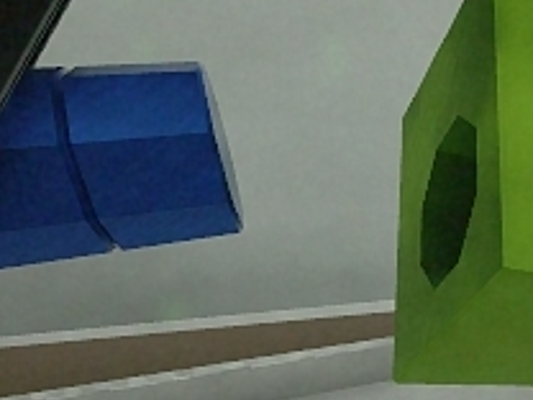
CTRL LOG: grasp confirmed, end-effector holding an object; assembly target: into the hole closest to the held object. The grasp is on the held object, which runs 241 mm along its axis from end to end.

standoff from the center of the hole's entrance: 20.7 mm
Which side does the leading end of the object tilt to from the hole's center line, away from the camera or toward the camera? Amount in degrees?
toward, 4.2°
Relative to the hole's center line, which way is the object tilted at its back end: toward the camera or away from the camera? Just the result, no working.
away
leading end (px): (224, 147)
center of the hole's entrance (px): (446, 200)
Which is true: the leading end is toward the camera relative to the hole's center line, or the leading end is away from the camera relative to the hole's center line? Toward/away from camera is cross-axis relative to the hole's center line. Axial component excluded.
away
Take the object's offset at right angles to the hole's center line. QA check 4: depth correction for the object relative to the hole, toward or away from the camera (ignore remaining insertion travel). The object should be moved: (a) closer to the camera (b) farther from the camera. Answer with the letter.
a
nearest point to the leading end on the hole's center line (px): (222, 160)
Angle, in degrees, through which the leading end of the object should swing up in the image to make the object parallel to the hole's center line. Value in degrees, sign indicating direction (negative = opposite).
-19.9
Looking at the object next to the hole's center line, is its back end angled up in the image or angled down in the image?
down
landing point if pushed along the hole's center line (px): (436, 188)
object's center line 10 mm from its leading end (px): (93, 159)
